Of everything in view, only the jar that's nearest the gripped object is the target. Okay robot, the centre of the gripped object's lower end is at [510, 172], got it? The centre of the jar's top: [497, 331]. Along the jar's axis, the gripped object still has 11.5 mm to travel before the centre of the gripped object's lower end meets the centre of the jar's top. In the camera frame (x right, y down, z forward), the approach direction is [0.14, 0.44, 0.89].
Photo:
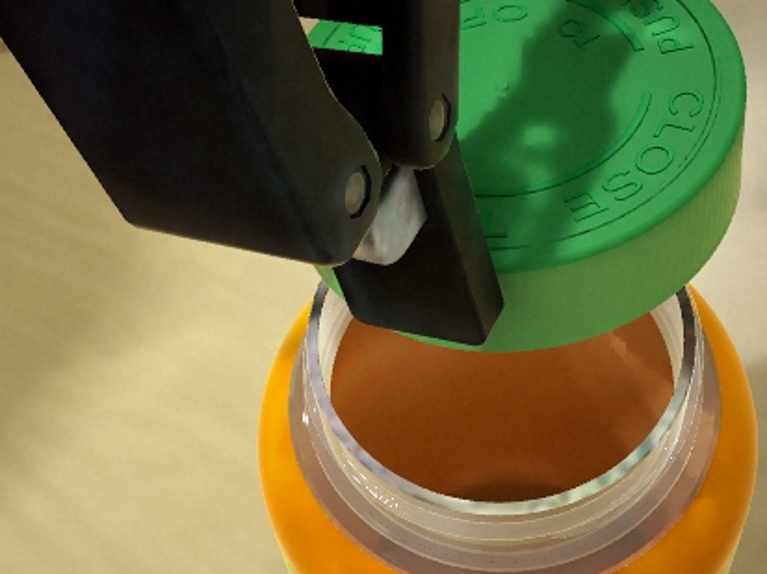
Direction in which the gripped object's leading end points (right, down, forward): [0.19, 0.58, 0.80]
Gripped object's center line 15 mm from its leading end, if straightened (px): [510, 116]
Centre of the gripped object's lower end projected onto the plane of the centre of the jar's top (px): [511, 210]
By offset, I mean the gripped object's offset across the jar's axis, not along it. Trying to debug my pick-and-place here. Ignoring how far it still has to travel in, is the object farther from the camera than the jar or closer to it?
Farther
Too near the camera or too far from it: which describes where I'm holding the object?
Too far from it.
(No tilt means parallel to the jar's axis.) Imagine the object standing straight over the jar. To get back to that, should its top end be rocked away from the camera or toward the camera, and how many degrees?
Toward the camera, 9 degrees.
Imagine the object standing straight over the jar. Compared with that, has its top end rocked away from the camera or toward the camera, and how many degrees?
Away from the camera, 9 degrees.
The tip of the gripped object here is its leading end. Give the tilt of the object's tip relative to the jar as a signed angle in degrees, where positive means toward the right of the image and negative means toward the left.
+4°
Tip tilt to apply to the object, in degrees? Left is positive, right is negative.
+4°
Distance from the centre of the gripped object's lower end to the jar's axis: 22.6 mm
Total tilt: 10°
